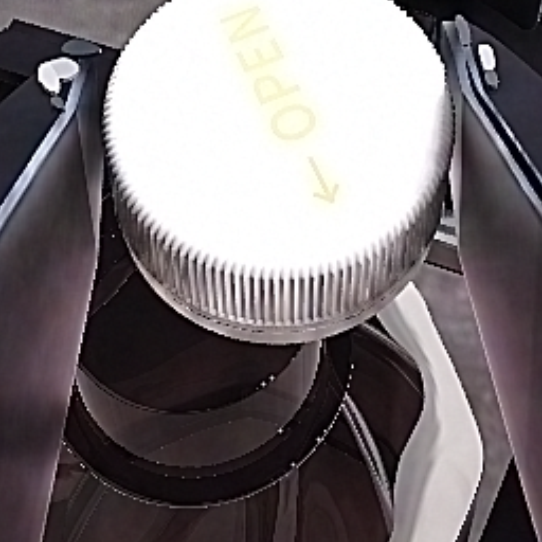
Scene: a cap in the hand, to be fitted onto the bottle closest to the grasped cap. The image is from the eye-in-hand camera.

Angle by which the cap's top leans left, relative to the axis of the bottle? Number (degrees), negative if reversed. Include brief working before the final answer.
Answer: Leading end at (280, 185)
10 mm back along its center line: (279, 133)
If it were straight, that would be at (278, 127)
The difference has a component of 0.3 px right
At about 11.47 px/mm, that's 0.3 / 11.47 = 0.0 mm
Its top leans asin(0.0 / 10) = 0° that way
So: 0
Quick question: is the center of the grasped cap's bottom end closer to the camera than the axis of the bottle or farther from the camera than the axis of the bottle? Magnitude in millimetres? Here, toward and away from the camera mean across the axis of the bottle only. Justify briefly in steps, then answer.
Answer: Leading end at (280, 185), bottle at (188, 279)
Gap along the axis ≈ 5.2 mm
Pushed straight on, it lands at (281, 212)
Its miss has a component of 56.2 px farther from the camera
Scale that way ≈ 9.81 px/mm
Offset = 56.2 / 9.81 = 5.7 mm
So: Farther, 5.7 mm
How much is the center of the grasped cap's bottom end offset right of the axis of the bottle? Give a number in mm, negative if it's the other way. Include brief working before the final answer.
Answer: Leading end at (280, 185), bottle at (188, 279)
Gap along the axis ≈ 5.2 mm
Pushed straight on, it lands at (281, 212)
Its miss has a component of 98.3 px right
Scale that way ≈ 10.68 px/mm
Offset = 98.3 / 10.68 = 9.2 mm
So: 9.2
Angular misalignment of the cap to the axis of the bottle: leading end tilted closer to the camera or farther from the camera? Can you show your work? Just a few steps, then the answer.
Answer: Leading end at (280, 185)
10 mm back along its center line: (279, 133)
If it were straight, that would be at (278, 127)
The difference has a component of 5.8 px closer to the camera
At about 9.95 px/mm, that's 5.8 / 9.95 = 0.6 mm
Its top leans asin(0.6 / 10) = 3° that way, so its leading end points farther from the camera
So: Farther
